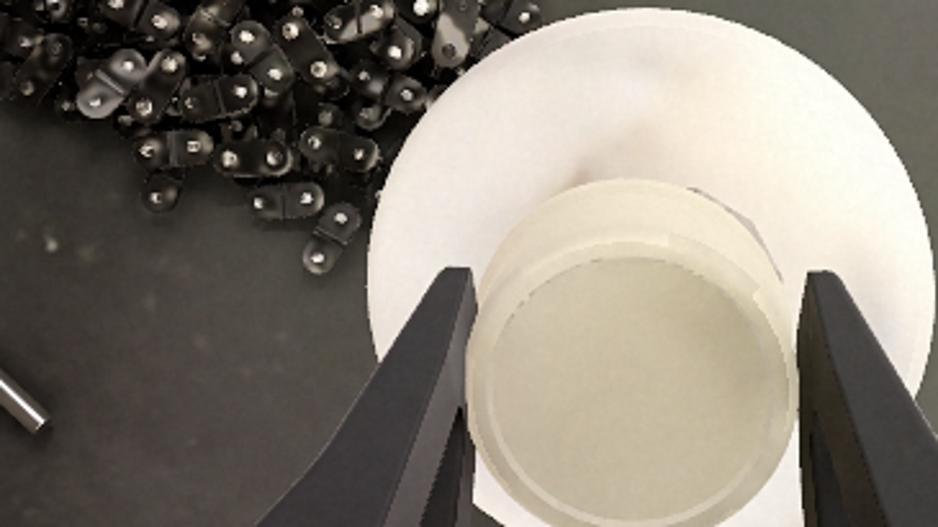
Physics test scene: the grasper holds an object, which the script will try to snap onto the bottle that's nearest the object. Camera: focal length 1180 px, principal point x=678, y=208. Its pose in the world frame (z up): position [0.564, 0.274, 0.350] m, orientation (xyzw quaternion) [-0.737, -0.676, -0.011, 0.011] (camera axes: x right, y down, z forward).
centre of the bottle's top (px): x=664, y=305
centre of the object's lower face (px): x=633, y=329
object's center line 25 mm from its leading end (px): x=630, y=395
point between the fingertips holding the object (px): x=639, y=301
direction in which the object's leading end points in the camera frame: [-0.03, -0.19, 0.98]
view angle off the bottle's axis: 4.8 degrees
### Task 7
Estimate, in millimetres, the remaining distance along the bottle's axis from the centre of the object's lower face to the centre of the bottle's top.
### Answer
Hard to tell from nearly end-on: roughly 0 to 12 mm. A side view would settle it.
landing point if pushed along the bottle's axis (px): x=633, y=325
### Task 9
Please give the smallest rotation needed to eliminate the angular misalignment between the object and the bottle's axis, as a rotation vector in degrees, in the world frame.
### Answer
[-1, -11, 0]
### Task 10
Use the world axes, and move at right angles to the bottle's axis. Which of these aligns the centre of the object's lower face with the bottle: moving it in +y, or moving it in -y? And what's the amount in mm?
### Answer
+y, 4 mm
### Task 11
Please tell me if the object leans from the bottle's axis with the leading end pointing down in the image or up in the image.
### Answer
up
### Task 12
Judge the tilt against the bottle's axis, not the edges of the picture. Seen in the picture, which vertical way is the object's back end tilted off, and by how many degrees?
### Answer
Down, 10.8°
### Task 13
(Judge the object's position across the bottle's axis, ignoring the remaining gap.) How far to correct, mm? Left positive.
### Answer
-4 mm
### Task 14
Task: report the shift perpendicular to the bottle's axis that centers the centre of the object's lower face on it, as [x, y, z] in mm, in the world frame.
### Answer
[-2.3, 4.4, 0.0]
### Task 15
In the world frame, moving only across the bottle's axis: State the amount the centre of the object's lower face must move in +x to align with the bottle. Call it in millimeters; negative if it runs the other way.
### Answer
-2
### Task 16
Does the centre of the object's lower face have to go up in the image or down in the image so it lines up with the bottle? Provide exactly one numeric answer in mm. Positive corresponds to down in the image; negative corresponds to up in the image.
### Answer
-3
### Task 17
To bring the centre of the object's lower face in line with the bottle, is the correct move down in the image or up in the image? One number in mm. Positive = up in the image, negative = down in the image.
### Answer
3
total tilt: 10.8 degrees
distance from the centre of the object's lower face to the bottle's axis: 5 mm
